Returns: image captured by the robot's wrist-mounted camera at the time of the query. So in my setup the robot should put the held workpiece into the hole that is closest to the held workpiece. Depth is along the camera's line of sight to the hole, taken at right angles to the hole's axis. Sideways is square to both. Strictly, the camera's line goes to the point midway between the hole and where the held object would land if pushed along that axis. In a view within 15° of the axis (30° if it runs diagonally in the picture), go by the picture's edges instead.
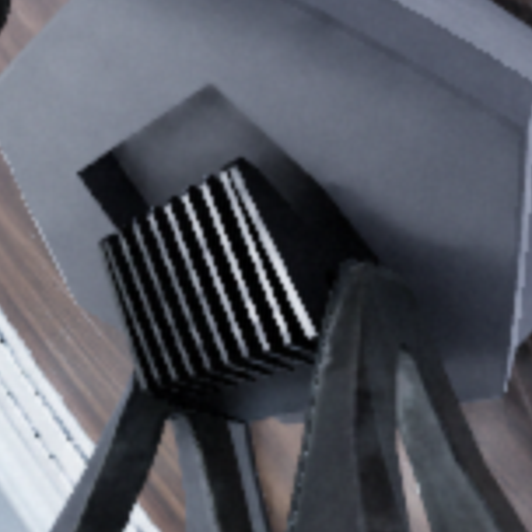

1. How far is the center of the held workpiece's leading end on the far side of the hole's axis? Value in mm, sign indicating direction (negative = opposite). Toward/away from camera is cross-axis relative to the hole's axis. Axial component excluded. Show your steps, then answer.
Leading end at [255, 298], hole at [231, 244]
Gap along the axis ≈ 5.0 mm
Pushed straight in, it lands at [265, 280]
Its miss has a component of 12.6 px away from the camera
Scale that way ≈ 3.14 px/mm
Offset = 12.6 / 3.14 = 4.0 mm
Final answer: +4.0
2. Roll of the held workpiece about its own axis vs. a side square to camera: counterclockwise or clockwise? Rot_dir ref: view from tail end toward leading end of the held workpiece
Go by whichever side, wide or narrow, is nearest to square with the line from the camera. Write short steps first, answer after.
Across its leading end, its midline runs from [170, 197] to [331, 385]
Square to the camera, that would run from [141, 232] to [370, 363]
So it's rolled about 28° clockwise
Final answer: clockwise
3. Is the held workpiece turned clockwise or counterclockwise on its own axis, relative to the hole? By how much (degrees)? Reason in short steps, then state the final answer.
Across its leading end, its midline runs from [170, 197] to [331, 385]
Matched to the hole, that would run from [171, 196] to [329, 386]
So it's rolled about 1° counterclockwise
Final answer: counterclockwise, 1°
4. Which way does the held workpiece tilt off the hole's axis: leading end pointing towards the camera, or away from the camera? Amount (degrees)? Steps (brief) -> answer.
If it were straight, the held workpiece would be seen about 54° from end-on
It's seen about 48° from end-on
Its tail end leans 54 - 48 = 6° towards the camera, so its leading end points away from the camera
Final answer: away, 6°
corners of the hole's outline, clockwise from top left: [65, 181], [230, 70], [422, 318], [232, 359]
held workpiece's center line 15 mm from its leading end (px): [225, 351]
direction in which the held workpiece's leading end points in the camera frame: [0.36, -0.64, 0.68]
